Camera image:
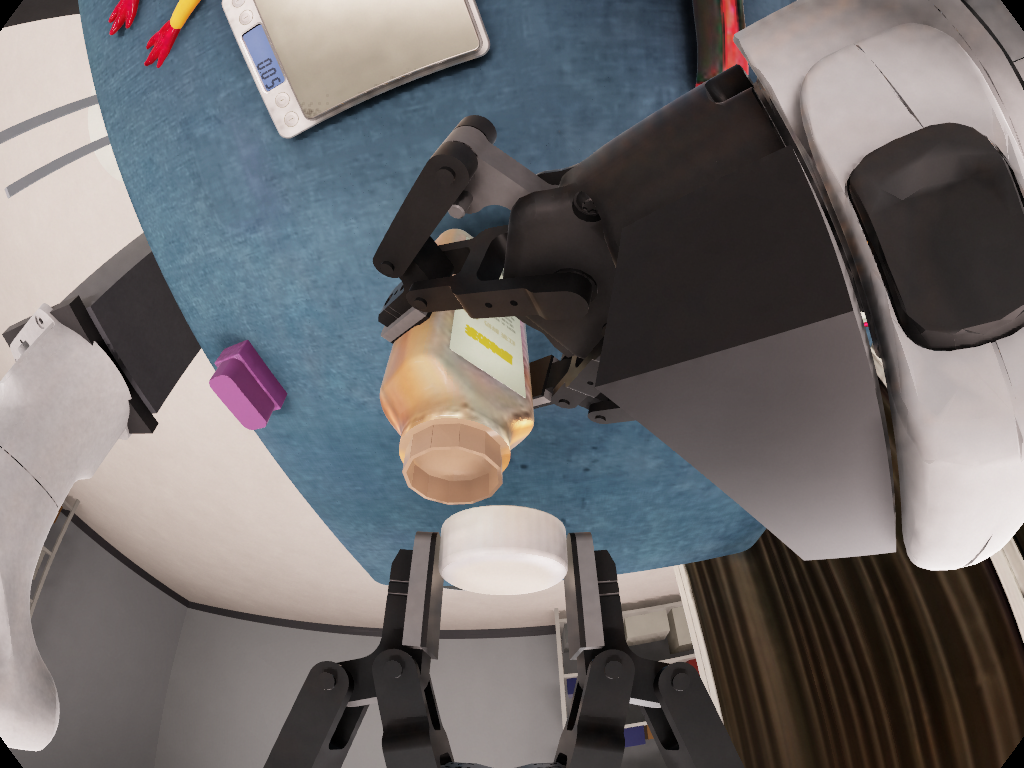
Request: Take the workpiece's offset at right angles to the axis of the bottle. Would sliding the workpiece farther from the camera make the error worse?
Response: Yes
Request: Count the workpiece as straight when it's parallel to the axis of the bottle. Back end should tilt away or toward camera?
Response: toward
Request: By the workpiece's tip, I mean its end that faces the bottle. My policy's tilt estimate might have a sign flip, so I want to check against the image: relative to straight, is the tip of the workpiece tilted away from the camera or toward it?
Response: The tip is tilted toward the camera.
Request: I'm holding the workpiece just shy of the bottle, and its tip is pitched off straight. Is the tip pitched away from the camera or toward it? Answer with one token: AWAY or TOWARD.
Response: TOWARD
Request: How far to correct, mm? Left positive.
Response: 17.6 mm
